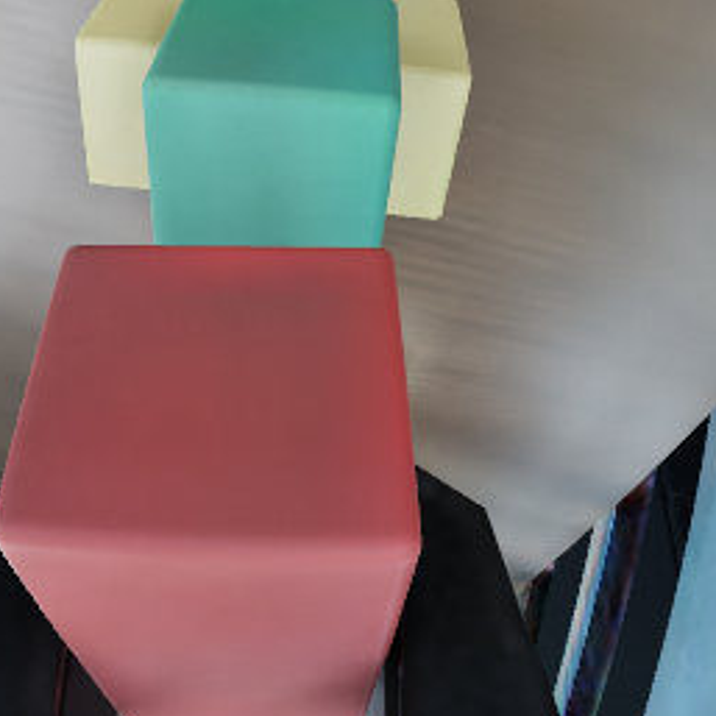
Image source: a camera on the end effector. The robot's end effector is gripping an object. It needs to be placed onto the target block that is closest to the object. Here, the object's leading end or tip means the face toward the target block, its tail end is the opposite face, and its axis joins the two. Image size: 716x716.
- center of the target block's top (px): (263, 286)
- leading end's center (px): (242, 434)
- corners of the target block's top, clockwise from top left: (136, 80), (405, 102), (352, 428), (168, 409)
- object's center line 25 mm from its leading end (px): (231, 640)
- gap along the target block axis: 24 mm
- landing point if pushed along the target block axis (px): (266, 286)
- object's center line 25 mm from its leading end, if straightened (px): (211, 637)
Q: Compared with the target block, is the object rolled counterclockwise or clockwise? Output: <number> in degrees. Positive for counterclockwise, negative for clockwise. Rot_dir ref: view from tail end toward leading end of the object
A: 3
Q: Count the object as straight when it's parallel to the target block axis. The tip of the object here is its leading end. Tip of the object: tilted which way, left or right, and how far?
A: 5° to the left
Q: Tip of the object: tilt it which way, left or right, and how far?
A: 5° to the right
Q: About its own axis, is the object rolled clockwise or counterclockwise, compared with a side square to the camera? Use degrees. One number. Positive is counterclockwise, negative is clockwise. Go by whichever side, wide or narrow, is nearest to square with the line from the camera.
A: 5
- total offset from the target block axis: 0 mm
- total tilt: 5°
